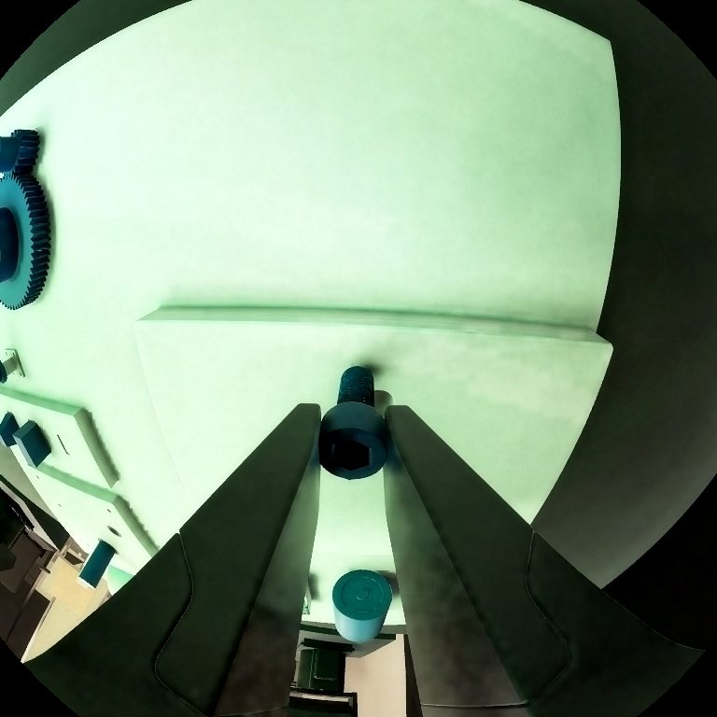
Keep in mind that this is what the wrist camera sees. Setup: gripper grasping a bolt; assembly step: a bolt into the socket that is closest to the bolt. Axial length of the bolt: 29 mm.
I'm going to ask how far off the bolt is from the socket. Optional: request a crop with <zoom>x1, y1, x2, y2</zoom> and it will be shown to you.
<zoom>260, 290, 450, 480</zoom>
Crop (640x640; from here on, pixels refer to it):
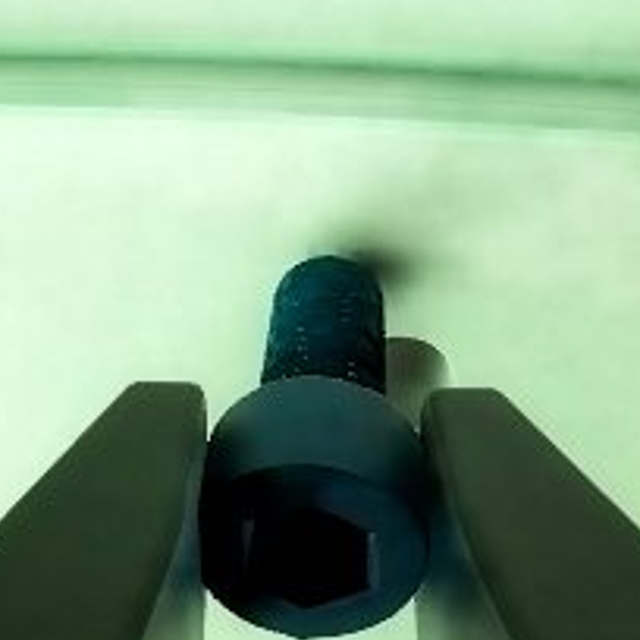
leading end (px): (329, 300)
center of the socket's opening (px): (399, 385)
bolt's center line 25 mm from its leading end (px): (308, 521)
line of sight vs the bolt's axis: 29°
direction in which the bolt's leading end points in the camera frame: [0.04, -0.43, 0.90]
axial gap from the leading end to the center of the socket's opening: 3.0 mm
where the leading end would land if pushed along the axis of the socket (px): (330, 282)
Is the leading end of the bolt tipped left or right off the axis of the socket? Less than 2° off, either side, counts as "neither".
neither
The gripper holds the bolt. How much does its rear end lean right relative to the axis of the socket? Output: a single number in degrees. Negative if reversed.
-1
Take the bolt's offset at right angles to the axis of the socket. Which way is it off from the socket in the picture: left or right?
Left
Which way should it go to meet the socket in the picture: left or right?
Right
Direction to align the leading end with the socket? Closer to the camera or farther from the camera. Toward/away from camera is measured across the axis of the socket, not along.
farther
